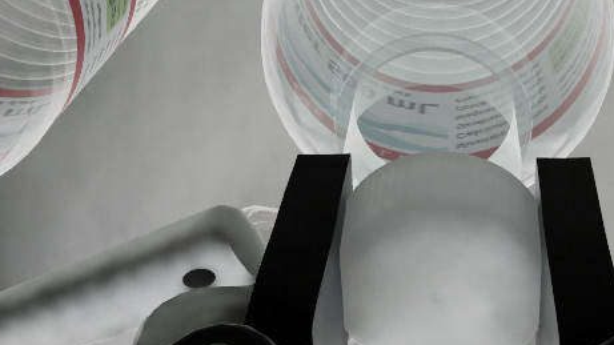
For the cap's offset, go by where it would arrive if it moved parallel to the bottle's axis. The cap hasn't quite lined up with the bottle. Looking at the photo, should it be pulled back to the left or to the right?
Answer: It should be pulled back to the left.
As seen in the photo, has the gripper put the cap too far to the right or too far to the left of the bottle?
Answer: It has put it too far to the right.
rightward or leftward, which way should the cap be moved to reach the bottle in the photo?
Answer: leftward
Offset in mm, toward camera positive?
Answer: -8 mm
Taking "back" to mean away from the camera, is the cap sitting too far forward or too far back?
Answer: too far back
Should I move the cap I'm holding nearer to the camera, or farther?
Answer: I should move it nearer.
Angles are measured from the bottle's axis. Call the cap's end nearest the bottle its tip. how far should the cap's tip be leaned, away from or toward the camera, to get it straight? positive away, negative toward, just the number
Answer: +2°
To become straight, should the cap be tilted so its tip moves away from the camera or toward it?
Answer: It should be tilted so its tip moves away from the camera.
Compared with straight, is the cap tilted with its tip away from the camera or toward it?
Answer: It's tilted with its tip toward the camera.
